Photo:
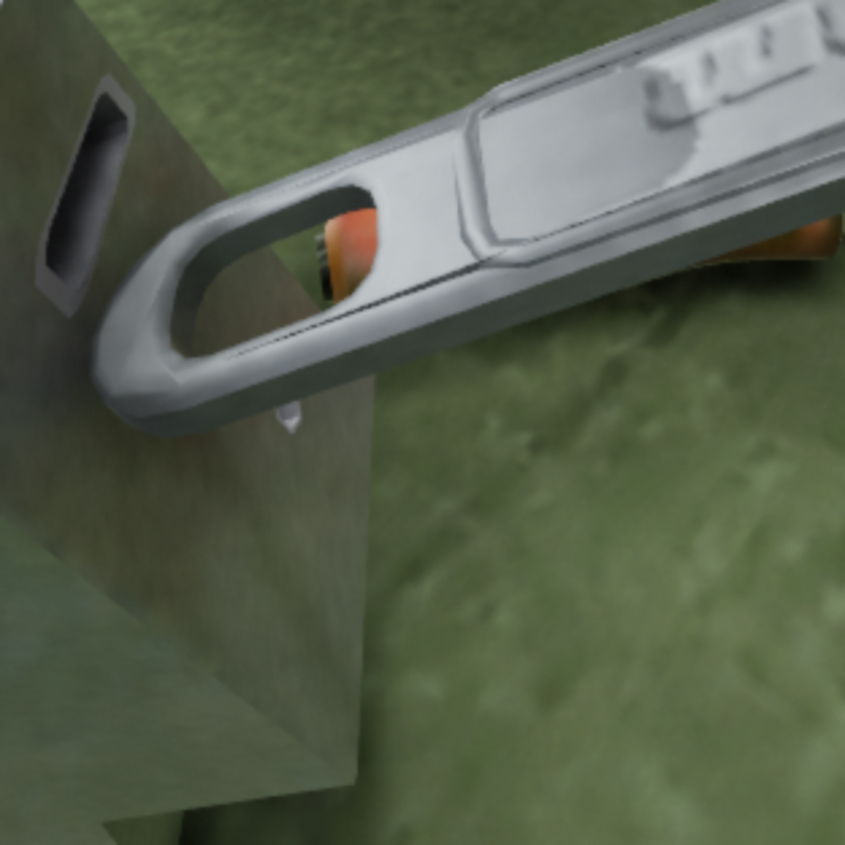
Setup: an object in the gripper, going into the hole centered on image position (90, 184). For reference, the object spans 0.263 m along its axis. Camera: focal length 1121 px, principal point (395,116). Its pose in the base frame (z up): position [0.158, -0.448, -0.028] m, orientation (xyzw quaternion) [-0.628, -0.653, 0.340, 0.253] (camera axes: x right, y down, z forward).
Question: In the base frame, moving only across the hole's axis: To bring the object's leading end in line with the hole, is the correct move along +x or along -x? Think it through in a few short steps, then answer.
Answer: Move toward the bottom of the picture ≈ -15.8 mm, along [0.62, 0.30, -0.73]
Move to the far side ≈ 7.4 mm, along [-0.78, 0.17, -0.60]
x: -15.8 × 0.62 + 7.4 × -0.78 = -15.6 mm
=> -x

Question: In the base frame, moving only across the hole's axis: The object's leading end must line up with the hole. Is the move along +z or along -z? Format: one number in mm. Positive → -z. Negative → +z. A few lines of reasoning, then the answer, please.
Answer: Move toward the bottom of the picture ≈ -15.8 mm, along [0.62, 0.30, -0.73]
Move to the far side ≈ 7.4 mm, along [-0.78, 0.17, -0.60]
z: -15.8 × -0.73 + 7.4 × -0.6 = 7.1 mm
=> -7.1

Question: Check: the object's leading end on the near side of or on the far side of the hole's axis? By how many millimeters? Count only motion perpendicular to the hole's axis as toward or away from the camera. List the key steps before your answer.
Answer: Leading end at (103,348), hole at (90,184)
Gap along the axis ≈ 0.7 mm
Pushed straight in, it lands at (98,350)
Its miss has a component of 43.3 px to the near side
Scale that way ≈ 5.86 px/mm
Offset = 43.3 / 5.86 = 7.4 mm
=> Near side, 7.4 mm

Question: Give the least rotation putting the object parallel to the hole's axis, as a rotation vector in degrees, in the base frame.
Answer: [-3, 0, -1]

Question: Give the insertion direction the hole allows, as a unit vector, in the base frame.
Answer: [0.05, -0.94, -0.34]

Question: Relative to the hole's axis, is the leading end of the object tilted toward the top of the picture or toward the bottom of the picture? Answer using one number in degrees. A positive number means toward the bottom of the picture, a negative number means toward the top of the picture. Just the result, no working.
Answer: 3
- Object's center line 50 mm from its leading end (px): (595,169)
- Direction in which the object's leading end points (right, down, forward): [-0.88, 0.36, 0.31]
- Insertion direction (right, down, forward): [-0.90, 0.31, 0.30]
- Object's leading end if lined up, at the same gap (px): (96,182)
